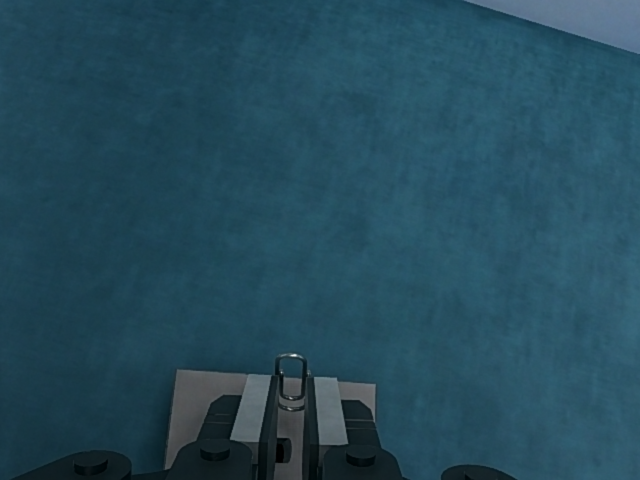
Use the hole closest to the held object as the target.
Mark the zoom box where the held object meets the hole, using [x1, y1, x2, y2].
[190, 310, 360, 480]
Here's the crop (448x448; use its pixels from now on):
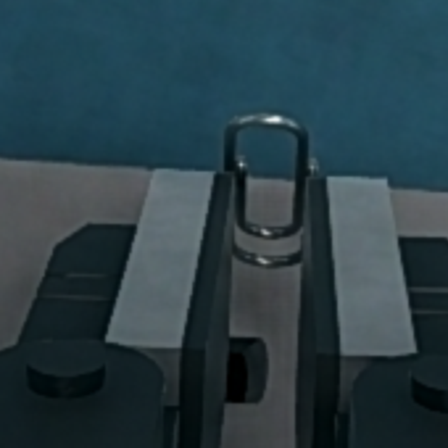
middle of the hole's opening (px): (198, 367)
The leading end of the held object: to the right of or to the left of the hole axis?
right
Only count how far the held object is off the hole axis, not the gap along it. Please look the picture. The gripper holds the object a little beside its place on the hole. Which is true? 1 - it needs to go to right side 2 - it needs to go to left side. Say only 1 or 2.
2
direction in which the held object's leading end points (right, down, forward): [-0.04, 0.61, 0.79]
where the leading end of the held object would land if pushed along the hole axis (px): (263, 268)
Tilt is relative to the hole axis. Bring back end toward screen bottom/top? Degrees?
Toward screen bottom, 17°
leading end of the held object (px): (267, 264)
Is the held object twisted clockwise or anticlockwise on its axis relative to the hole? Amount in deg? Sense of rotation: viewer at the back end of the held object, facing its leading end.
clockwise, 3 degrees
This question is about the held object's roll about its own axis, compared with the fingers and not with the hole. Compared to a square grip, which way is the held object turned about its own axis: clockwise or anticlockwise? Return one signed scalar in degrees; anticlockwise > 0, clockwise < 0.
-2
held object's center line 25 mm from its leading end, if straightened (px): (305, 225)
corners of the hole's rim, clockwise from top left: (131, 329), (269, 338), (265, 404), (125, 396)
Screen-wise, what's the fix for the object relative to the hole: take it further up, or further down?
Take it further down on the screen.
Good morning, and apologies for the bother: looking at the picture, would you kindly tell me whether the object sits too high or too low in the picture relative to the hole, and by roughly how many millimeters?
Too high, by 9.0 mm
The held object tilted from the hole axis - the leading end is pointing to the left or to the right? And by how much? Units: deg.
right, 6 degrees
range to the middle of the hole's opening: 17.7 cm
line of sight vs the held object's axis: 24 degrees
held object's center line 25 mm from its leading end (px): (270, 137)
